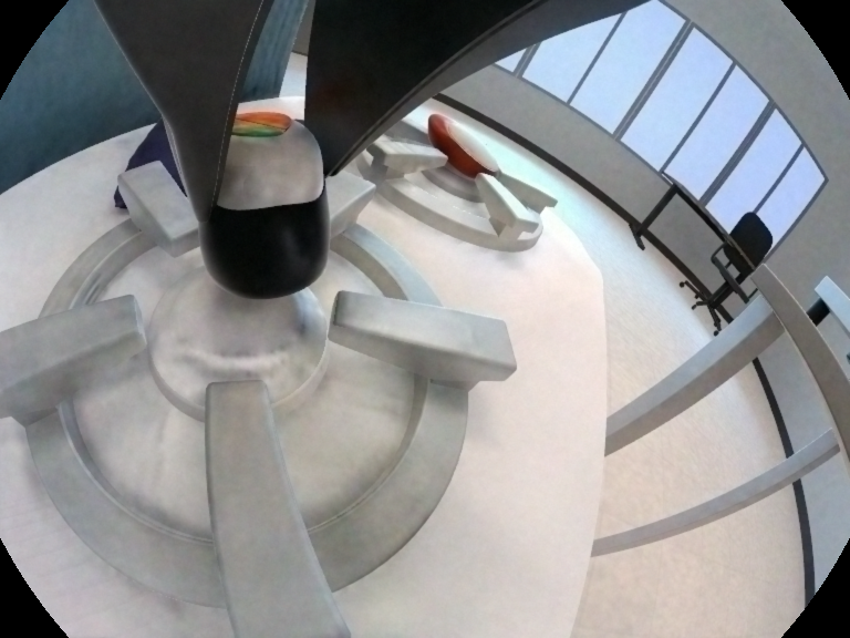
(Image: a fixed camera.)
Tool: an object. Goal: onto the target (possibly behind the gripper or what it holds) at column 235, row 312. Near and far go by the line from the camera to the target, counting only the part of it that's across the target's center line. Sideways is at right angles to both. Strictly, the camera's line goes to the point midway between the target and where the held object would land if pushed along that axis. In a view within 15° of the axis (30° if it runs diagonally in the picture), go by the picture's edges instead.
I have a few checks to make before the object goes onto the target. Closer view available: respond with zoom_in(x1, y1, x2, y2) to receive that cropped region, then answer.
zoom_in(30, 20, 460, 450)
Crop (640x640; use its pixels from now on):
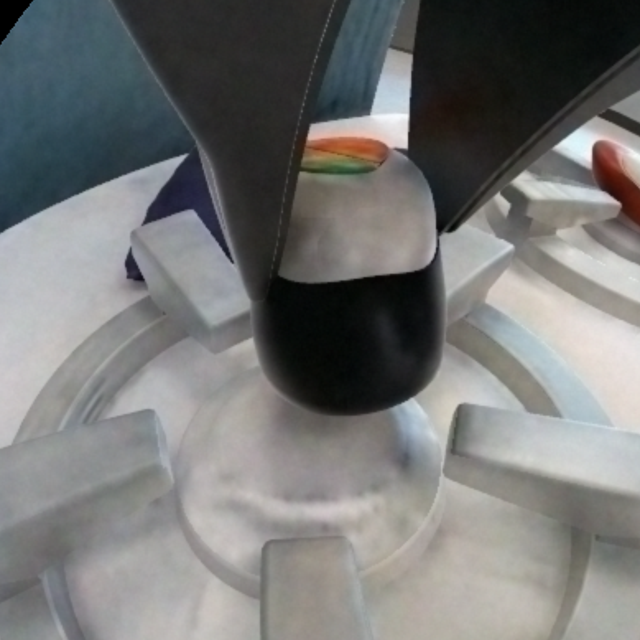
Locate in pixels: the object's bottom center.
(347, 343)
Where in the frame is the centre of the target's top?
(306, 435)
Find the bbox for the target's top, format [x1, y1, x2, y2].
[205, 361, 408, 531]
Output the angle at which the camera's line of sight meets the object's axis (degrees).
54°
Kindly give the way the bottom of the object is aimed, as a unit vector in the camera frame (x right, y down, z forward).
[-0.30, 0.67, 0.68]
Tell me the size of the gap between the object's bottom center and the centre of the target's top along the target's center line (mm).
13 mm
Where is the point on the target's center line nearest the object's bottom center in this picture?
(303, 376)
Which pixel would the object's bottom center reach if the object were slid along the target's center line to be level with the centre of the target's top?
(343, 401)
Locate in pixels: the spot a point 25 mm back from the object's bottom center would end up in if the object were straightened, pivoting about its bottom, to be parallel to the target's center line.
(367, 194)
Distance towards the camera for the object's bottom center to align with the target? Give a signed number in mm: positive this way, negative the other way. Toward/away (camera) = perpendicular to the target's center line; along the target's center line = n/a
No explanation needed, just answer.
7
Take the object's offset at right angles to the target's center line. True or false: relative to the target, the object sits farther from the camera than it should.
True
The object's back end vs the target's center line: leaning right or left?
left
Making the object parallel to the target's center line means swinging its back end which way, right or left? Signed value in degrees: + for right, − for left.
4
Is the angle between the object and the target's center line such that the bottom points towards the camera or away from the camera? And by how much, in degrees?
towards, 4°
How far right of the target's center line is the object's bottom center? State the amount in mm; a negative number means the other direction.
7
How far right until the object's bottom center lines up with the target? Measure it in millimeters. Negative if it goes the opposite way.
-7
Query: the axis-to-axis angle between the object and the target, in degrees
5°
